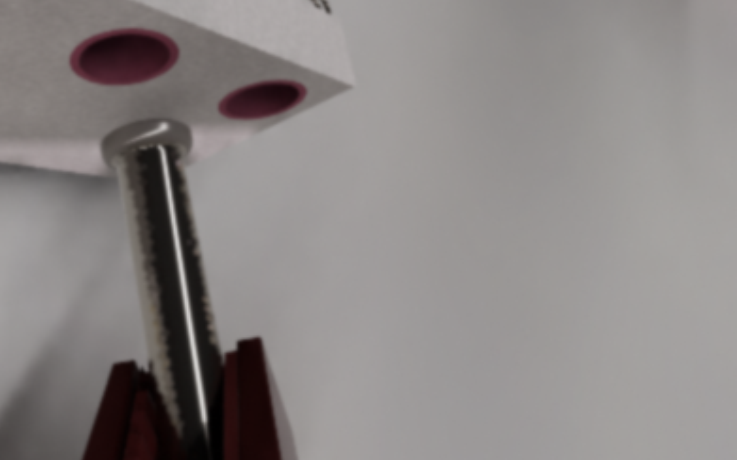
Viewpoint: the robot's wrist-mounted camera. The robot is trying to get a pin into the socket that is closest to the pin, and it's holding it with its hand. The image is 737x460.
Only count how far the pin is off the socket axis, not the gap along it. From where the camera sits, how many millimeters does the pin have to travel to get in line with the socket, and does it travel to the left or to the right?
2 mm, to the left
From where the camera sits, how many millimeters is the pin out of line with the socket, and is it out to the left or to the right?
2 mm, to the right
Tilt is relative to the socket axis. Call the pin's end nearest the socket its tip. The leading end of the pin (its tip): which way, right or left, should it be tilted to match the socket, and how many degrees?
Right, 3.2°
